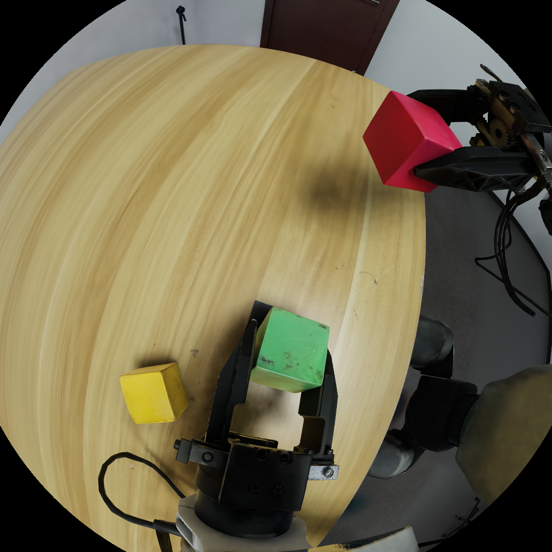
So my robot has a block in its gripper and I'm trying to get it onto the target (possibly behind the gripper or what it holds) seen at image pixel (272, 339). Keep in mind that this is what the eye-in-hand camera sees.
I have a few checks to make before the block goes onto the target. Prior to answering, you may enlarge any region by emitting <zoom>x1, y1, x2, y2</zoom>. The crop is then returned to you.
<zoom>170, 260, 370, 460</zoom>
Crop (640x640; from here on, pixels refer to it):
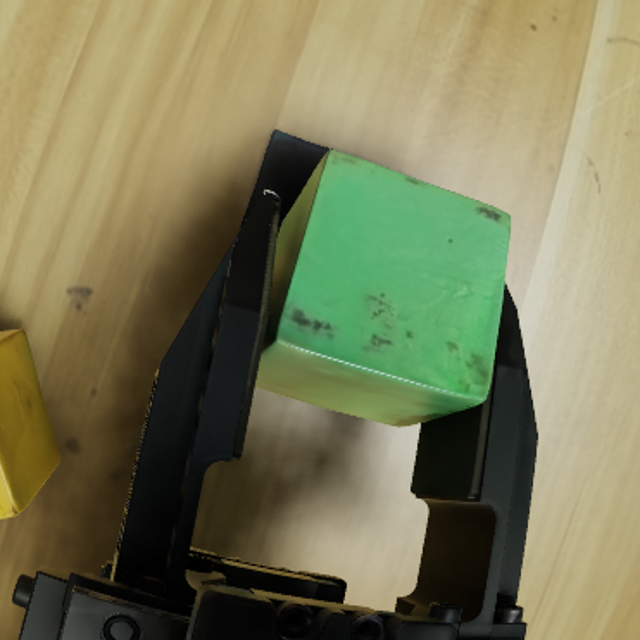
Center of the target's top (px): (329, 255)
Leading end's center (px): (339, 325)
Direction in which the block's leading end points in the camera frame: [-0.30, 0.58, 0.76]
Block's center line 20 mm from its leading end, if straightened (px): (352, 341)
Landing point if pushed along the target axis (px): (327, 309)

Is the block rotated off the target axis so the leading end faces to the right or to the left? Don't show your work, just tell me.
Left

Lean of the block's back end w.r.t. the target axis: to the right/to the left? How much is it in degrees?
Right, 11.2°

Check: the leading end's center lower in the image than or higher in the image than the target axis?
Lower

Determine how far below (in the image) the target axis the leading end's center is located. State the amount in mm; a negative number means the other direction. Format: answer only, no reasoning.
+14.5

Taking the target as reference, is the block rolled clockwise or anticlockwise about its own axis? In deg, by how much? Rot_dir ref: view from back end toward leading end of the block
Clockwise, 1.3°

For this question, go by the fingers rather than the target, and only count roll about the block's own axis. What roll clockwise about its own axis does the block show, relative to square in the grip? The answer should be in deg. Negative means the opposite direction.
+2.6

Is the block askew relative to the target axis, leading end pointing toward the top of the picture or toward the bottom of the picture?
Down

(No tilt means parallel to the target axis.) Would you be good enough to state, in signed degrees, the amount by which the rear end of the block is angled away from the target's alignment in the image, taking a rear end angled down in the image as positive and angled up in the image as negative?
-22.9°
